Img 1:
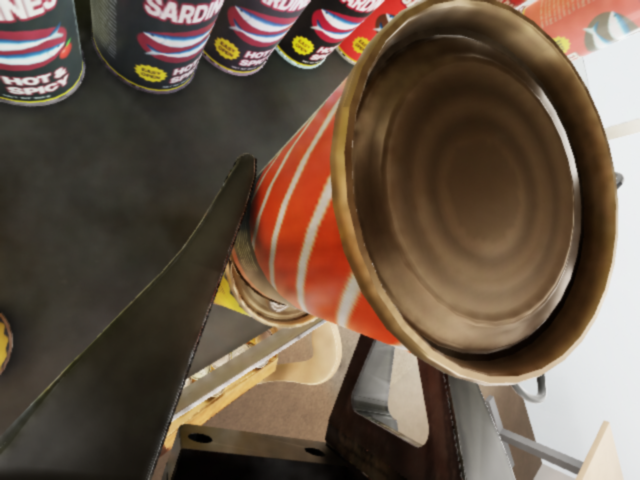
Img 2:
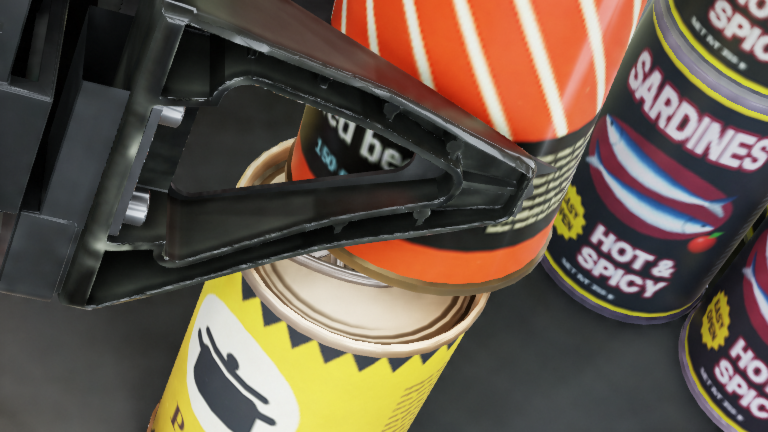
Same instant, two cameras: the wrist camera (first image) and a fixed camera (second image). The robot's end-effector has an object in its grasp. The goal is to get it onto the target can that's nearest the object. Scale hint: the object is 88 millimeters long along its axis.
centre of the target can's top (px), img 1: (293, 260)
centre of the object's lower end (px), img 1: (297, 235)
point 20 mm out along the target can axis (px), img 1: (320, 260)
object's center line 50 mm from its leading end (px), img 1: (366, 219)
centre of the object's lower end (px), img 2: (418, 199)
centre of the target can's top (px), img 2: (366, 235)
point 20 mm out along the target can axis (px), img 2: (396, 170)
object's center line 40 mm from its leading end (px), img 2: (474, 36)
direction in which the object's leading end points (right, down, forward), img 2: [-0.24, 0.72, 0.65]
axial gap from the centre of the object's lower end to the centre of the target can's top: 7.2 mm
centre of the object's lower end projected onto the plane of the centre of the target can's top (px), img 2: (407, 221)
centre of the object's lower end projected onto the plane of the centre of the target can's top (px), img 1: (288, 236)

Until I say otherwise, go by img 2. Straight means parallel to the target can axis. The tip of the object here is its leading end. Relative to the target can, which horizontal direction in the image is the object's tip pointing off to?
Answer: Right

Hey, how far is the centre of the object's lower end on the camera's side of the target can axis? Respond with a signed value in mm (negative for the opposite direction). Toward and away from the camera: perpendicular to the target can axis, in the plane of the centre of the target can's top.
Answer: -8.0

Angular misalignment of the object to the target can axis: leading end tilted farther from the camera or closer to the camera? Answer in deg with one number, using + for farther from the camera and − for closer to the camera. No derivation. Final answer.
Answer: -7

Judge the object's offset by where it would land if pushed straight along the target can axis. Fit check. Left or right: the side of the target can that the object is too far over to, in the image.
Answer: Right

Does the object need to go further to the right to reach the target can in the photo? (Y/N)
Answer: N
